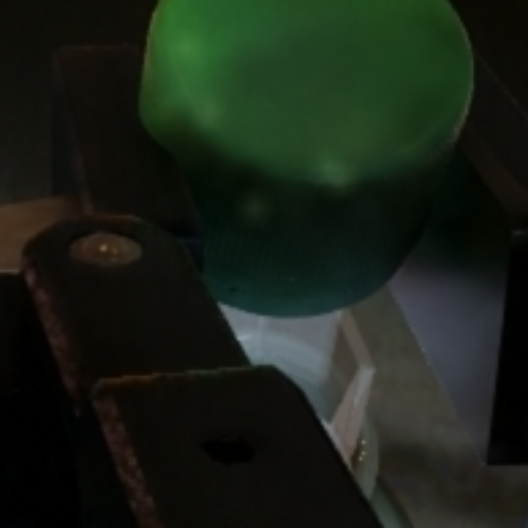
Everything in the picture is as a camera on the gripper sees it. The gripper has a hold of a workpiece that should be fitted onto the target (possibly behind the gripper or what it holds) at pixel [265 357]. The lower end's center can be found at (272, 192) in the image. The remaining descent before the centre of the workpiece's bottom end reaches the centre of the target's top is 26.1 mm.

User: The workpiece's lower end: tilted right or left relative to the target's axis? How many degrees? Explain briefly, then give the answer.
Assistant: Lower end at (272, 192)
20 mm back along its center line: (306, 63)
If it were straight, that would be at (288, 65)
The difference has a component of 18.0 px right
At about 13.03 px/mm, that's 18.0 / 13.03 = 1.4 mm
Its top leans asin(1.4 / 20) = 4° that way, so its lower end points left
Answer: 4 deg left
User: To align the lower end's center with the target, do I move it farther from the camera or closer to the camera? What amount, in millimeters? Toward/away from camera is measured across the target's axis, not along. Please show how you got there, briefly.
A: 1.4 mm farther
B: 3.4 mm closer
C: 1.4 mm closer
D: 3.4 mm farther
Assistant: Lower end at (272, 192), target at (265, 357)
Gap along the axis ≈ 26.1 mm
Pushed straight on, it lands at (256, 324)
Its miss has a component of 31.1 px farther from the camera
Scale that way ≈ 9.11 px/mm
Offset = 31.1 / 9.11 = 3.4 mm
Answer: B
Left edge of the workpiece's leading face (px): (131, 167)
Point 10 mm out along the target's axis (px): (271, 311)
